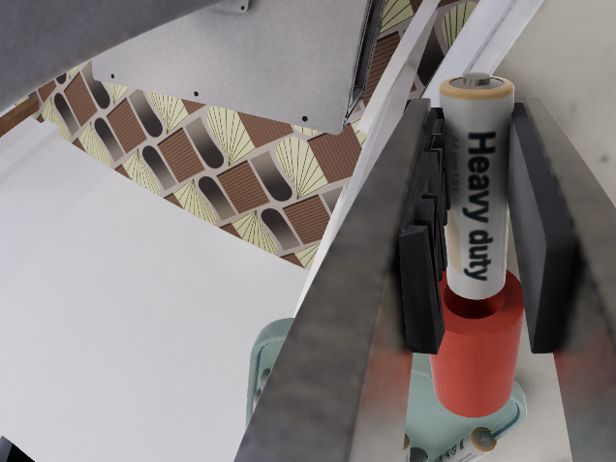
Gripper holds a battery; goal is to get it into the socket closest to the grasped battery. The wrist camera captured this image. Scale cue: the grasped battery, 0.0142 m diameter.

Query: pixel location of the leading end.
(476, 281)
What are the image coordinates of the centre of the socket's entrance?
(473, 295)
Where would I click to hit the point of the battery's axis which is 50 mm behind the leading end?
(476, 76)
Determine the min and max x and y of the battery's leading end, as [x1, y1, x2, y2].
[447, 263, 505, 301]
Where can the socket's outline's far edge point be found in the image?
(474, 273)
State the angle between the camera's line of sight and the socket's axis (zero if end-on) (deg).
42 deg
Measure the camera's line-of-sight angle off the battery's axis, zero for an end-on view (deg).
48 deg
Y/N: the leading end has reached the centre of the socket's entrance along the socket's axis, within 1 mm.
No
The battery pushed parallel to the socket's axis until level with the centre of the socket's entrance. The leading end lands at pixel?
(476, 295)
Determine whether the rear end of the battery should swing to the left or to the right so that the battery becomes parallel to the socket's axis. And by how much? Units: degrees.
0 deg
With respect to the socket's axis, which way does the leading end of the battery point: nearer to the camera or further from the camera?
Nearer
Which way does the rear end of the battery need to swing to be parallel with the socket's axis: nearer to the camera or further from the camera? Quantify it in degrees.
Nearer, 4 deg
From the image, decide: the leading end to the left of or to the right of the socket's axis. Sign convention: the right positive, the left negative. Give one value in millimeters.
+0.5
